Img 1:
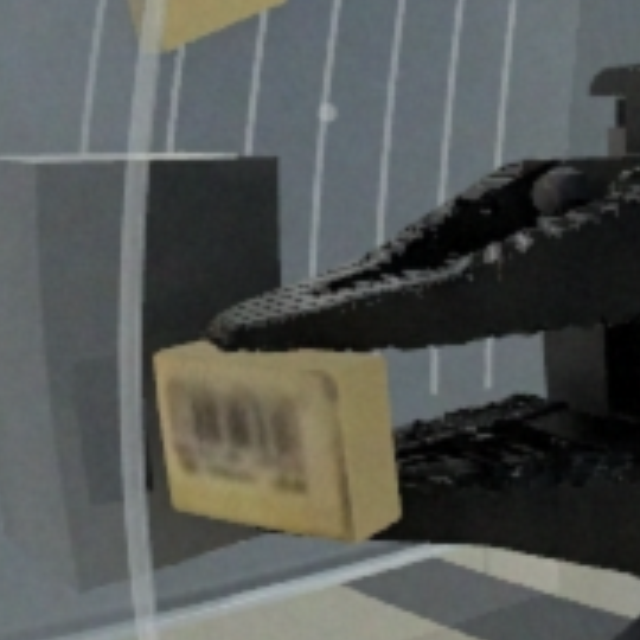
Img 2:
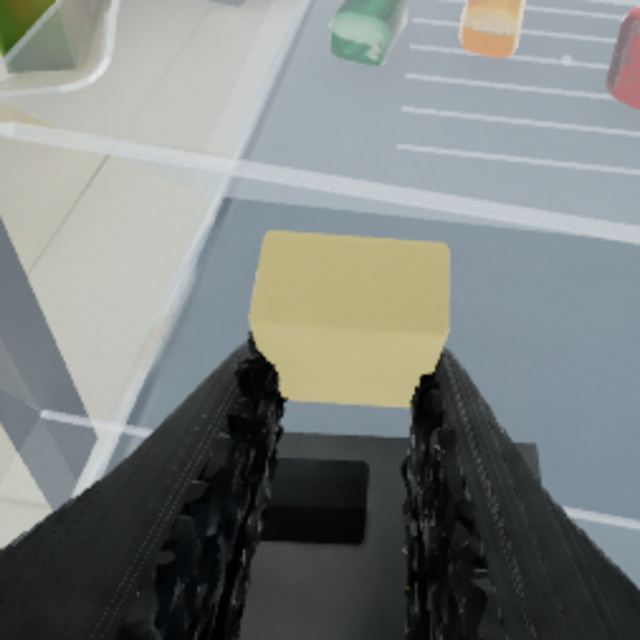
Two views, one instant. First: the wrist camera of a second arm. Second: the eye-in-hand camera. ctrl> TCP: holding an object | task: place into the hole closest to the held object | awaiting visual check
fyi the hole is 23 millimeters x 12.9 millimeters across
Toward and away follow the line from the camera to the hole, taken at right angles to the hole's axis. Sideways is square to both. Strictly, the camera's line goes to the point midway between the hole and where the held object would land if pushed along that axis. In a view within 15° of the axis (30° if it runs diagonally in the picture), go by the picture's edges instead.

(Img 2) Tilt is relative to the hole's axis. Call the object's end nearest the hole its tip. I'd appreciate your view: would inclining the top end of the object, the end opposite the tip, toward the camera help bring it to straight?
No
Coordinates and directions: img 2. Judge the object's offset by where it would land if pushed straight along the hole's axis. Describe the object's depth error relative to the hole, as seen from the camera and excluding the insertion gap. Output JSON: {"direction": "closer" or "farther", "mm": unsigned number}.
{"direction": "farther", "mm": 3}
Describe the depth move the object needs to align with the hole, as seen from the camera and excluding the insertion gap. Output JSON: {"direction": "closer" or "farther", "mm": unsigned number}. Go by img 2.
{"direction": "closer", "mm": 3}
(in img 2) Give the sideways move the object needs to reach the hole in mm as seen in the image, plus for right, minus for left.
-9 mm
